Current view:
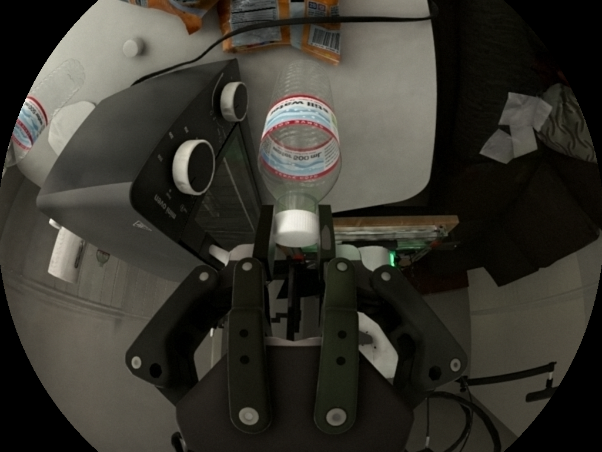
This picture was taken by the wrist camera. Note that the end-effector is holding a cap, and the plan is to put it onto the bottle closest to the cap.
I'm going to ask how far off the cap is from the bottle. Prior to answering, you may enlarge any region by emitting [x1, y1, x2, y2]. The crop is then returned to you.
[230, 130, 360, 260]
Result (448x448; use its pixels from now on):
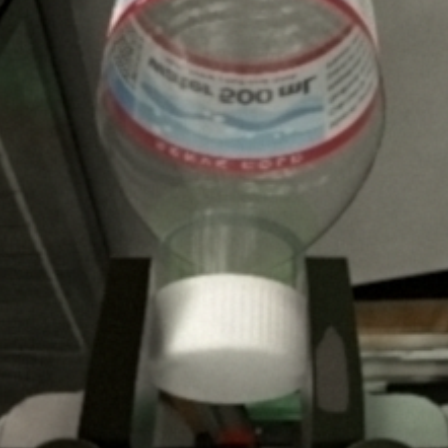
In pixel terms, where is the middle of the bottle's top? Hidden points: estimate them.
(232, 260)
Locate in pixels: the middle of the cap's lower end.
(229, 314)
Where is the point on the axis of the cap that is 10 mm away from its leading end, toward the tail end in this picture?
(227, 371)
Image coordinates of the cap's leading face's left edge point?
(146, 312)
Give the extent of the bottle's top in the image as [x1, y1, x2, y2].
[158, 219, 306, 295]
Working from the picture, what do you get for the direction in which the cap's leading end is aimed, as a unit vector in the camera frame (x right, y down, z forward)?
[0.01, -0.91, 0.41]
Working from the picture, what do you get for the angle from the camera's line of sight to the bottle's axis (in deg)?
59°
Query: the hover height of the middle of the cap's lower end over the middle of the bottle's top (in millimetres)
17 mm
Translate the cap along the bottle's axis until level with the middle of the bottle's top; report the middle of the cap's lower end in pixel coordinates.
(233, 227)
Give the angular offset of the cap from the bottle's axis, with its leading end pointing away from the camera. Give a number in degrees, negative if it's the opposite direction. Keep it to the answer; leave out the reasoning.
-1
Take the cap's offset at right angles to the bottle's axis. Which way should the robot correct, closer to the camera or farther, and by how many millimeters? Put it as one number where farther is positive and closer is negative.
+11 mm
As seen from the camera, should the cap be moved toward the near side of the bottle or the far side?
far
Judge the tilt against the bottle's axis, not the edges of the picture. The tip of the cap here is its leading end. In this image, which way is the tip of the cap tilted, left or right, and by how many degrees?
Left, 2 degrees
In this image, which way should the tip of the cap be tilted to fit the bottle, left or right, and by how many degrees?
Right, 2 degrees
